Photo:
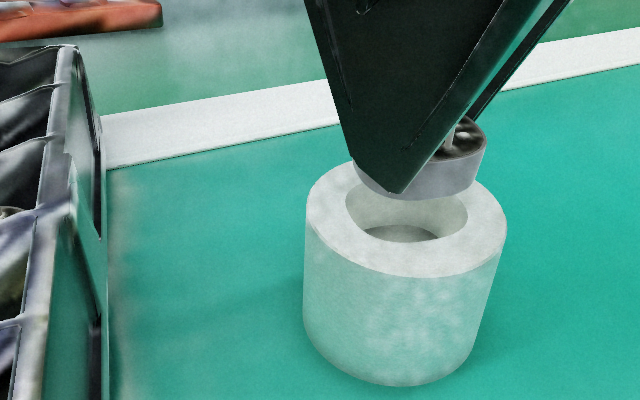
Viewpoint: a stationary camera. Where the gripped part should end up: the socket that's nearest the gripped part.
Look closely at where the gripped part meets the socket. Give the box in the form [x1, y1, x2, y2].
[290, 110, 510, 330]
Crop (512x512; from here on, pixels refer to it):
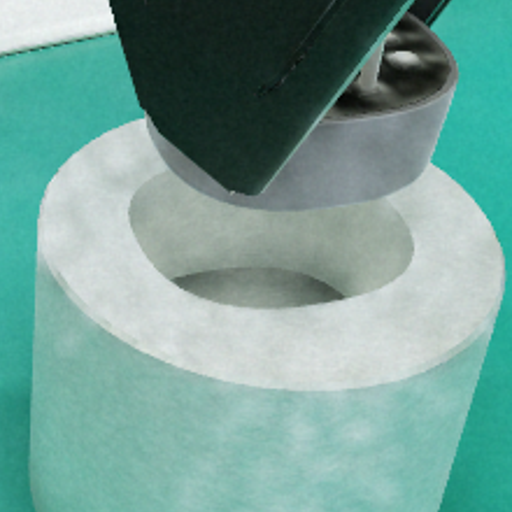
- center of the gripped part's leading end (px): (284, 141)
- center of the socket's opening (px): (269, 225)
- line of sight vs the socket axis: 54.4°
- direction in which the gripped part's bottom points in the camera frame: [-0.05, 0.80, 0.59]
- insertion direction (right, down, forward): [-0.04, 0.81, 0.59]
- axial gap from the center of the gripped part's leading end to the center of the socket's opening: 12 mm
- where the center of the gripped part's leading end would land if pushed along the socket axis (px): (268, 238)
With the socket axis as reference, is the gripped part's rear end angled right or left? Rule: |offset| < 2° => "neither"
neither
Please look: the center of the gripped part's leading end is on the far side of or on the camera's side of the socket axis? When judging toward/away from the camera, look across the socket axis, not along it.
camera's side
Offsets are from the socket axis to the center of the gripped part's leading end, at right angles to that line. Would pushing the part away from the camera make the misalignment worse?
No
